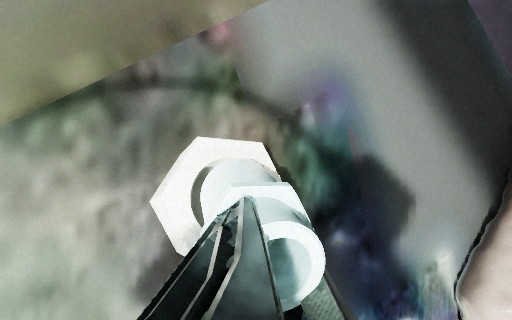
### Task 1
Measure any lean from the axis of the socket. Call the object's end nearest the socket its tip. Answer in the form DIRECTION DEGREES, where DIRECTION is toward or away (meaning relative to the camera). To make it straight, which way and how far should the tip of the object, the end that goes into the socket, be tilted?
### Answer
toward 13
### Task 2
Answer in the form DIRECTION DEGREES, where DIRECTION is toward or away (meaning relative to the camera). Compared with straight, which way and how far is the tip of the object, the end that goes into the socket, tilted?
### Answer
away 13
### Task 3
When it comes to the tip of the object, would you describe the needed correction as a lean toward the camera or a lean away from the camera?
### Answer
Toward
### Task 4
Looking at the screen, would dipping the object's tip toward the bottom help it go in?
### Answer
Yes
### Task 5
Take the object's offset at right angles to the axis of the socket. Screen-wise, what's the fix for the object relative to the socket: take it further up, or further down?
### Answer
Take it further down on the screen.
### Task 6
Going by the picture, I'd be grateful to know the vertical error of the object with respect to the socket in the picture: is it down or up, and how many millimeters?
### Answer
Up, 0.7 mm
